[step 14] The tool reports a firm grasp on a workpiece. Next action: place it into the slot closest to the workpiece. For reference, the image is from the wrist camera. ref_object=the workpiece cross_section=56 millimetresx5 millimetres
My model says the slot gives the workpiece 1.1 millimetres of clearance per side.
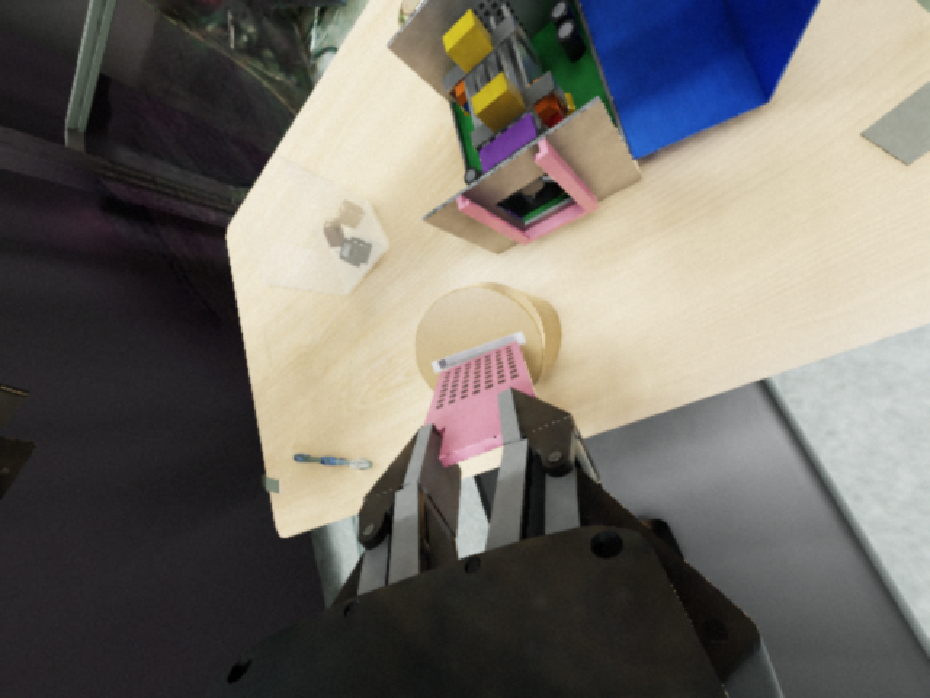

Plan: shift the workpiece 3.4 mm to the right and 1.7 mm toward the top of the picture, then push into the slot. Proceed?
No. That move goes the wrong way. Swing the workpiece's tail end 10° to the left, pivoting on its leading end. Shift the workpiece 3.4 mm to the left and 1.7 mm toward the top of the picture. Then slide it straight in.

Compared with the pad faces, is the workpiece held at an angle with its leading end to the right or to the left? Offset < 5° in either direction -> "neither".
neither

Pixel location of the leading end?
(479, 358)

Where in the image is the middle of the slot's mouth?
(476, 353)

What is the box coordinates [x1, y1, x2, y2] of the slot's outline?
[437, 334, 518, 370]

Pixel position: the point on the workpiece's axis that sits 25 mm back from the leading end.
(479, 371)

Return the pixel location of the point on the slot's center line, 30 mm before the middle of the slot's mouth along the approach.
(467, 366)

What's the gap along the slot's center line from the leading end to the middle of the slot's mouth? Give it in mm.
Can't tell exactly at this size: probably 0 to 12 mm. A closer look would settle it.

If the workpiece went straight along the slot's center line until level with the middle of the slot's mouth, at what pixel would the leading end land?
(481, 355)
